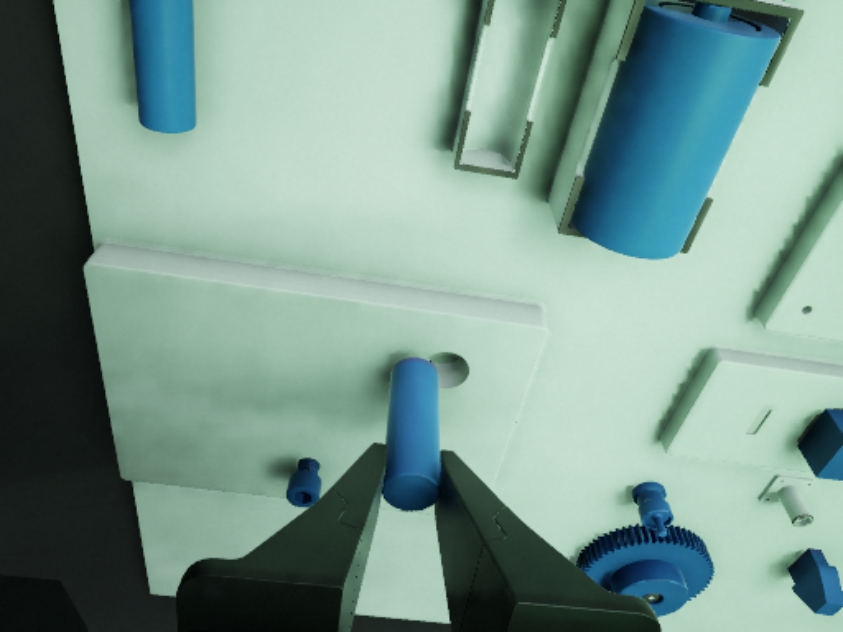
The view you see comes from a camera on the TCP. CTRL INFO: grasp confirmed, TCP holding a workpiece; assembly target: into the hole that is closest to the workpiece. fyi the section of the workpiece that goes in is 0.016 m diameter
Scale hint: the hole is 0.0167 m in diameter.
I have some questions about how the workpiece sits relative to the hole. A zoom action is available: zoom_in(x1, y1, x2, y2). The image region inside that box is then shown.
zoom_in(320, 270, 560, 510)
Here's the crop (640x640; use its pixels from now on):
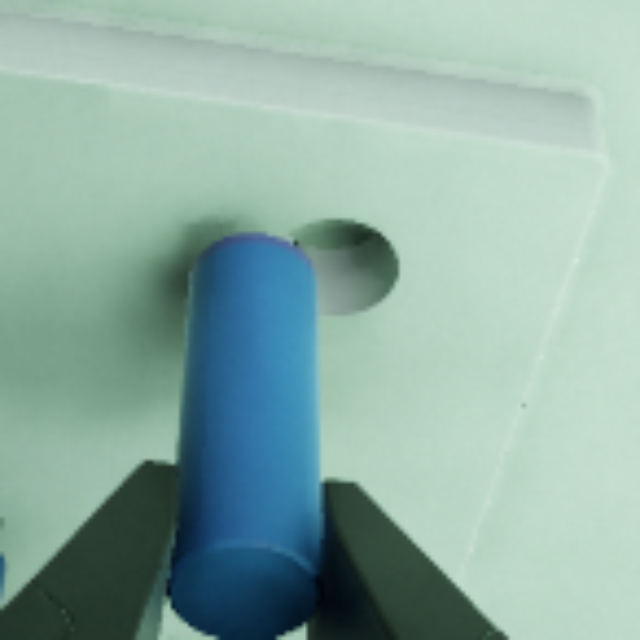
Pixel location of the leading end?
[253, 279]
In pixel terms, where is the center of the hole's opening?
[333, 269]
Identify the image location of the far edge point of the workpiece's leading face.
[254, 327]
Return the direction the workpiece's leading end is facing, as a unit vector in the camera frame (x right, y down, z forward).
[0.01, -0.58, 0.82]
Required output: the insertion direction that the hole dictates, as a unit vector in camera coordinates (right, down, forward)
[0.01, -0.60, 0.80]
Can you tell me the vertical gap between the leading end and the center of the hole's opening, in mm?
7.4 mm
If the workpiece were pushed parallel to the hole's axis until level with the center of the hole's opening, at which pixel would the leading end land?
[254, 241]
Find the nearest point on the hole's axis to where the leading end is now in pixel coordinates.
[334, 308]
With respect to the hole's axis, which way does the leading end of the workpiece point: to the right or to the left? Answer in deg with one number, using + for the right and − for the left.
0
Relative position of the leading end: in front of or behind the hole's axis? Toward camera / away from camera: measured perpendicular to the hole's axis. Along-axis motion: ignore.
in front
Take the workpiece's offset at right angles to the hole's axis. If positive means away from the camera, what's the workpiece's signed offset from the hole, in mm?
-4.8 mm
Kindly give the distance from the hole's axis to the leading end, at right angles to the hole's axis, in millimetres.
11.3 mm
